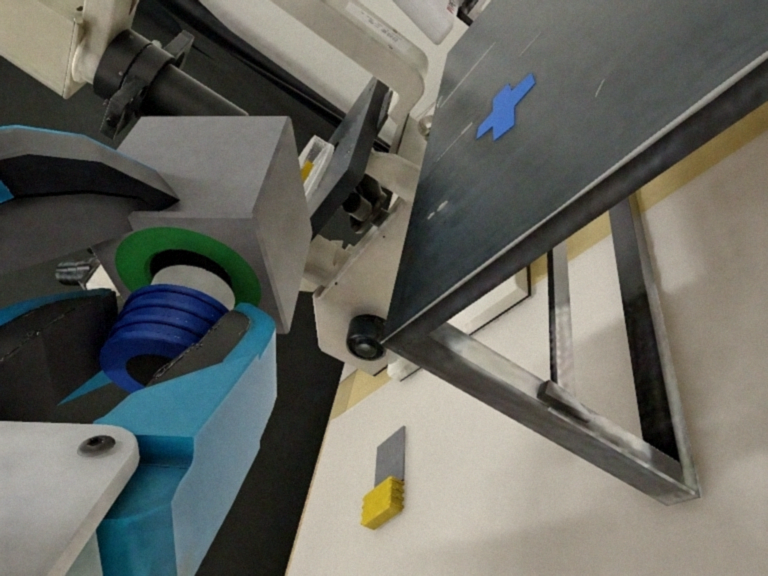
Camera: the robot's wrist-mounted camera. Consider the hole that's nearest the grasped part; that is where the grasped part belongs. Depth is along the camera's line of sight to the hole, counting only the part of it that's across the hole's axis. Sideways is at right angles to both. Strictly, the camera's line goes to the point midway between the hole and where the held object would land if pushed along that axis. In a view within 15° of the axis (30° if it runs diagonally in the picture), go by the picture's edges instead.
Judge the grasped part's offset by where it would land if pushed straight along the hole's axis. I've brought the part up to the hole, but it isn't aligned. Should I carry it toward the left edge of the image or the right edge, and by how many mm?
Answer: The left edge, 3.6 mm
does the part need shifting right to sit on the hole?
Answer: no
